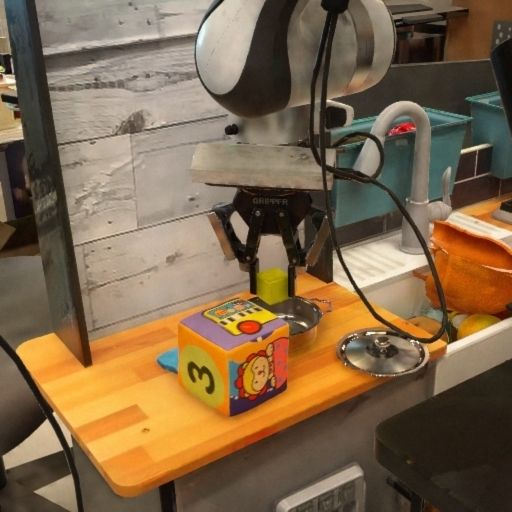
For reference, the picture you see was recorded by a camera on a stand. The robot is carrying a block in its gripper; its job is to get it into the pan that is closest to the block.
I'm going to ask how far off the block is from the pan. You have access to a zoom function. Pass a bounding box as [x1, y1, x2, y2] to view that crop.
[160, 210, 350, 400]
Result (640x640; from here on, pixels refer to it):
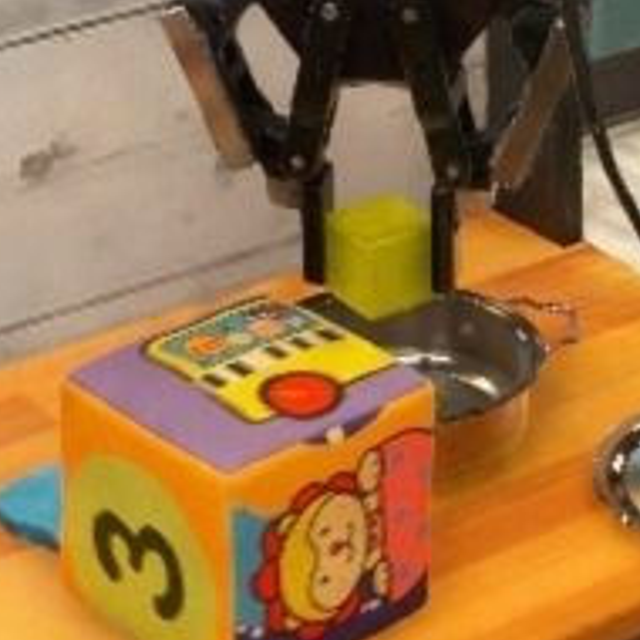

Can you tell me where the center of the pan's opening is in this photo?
(395, 349)

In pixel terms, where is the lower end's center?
(382, 294)

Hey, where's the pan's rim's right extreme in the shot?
(539, 346)

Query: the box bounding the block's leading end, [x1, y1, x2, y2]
[322, 266, 442, 324]

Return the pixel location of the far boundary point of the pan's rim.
(393, 284)

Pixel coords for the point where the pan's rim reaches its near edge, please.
(397, 422)

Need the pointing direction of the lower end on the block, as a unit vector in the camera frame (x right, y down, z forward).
[0.03, 0.91, 0.42]

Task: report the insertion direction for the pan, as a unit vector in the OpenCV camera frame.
[0.03, 0.91, 0.40]

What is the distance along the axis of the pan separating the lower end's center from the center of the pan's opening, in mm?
17 mm

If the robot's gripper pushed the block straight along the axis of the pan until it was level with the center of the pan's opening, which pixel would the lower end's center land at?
(383, 339)

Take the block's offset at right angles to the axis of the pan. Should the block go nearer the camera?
Yes

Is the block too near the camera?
No

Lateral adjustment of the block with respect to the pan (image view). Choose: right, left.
Right

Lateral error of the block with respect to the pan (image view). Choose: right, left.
Left

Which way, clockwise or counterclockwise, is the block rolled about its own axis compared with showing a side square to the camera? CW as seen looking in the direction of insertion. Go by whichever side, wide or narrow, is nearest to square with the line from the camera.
counterclockwise
